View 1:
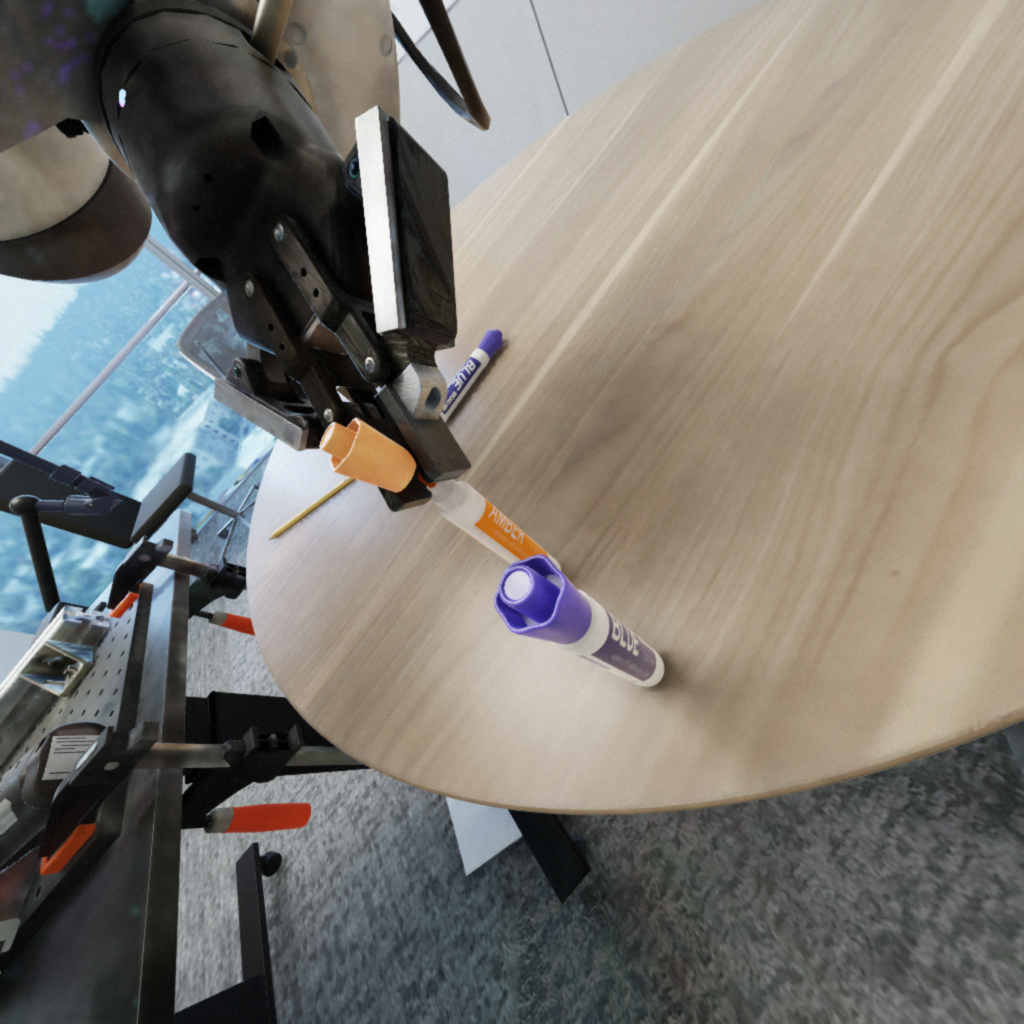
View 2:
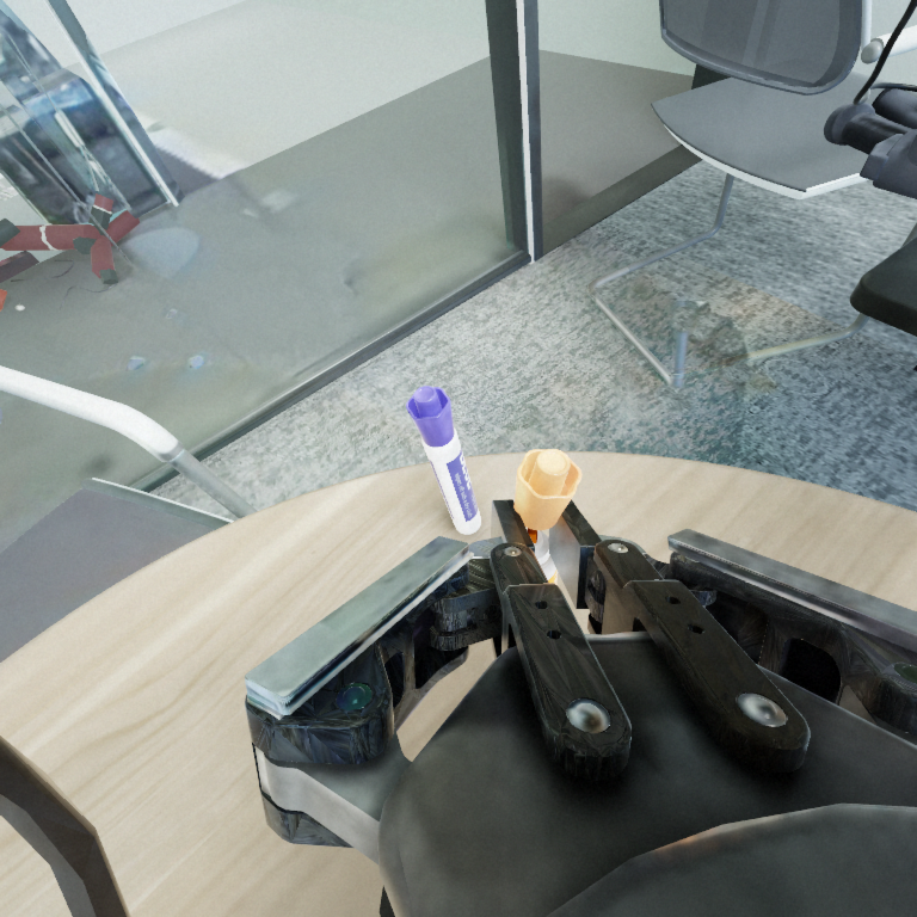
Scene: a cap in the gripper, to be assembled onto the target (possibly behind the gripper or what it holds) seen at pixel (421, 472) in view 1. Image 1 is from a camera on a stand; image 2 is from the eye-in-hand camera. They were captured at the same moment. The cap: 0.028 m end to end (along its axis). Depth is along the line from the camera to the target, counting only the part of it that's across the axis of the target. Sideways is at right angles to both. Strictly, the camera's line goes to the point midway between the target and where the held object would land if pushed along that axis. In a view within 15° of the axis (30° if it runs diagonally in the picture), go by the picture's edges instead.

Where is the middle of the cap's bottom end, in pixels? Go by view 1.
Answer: (404, 472)
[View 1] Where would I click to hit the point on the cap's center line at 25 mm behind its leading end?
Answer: (337, 440)
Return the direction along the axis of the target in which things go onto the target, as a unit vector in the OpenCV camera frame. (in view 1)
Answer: [0.51, 0.46, 0.73]
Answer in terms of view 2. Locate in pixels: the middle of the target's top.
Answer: (532, 528)
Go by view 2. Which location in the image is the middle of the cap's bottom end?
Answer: (536, 510)
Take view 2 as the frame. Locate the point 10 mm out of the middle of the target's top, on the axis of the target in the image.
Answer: (530, 515)
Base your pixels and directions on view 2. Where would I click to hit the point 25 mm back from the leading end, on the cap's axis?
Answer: (551, 468)
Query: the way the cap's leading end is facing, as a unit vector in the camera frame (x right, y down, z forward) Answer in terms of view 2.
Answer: [-0.04, 0.60, 0.80]
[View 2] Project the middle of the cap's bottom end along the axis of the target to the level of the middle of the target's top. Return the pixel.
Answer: (537, 519)
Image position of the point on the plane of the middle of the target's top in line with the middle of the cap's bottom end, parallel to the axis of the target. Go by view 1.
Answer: (416, 482)
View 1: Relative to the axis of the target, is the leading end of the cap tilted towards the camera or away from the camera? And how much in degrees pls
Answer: towards, 6 degrees
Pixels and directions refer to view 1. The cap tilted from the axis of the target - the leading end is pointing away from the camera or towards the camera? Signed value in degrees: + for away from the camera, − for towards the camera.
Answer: -6
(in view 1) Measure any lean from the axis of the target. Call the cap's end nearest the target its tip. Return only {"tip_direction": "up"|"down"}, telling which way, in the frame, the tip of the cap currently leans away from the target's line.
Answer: {"tip_direction": "up"}
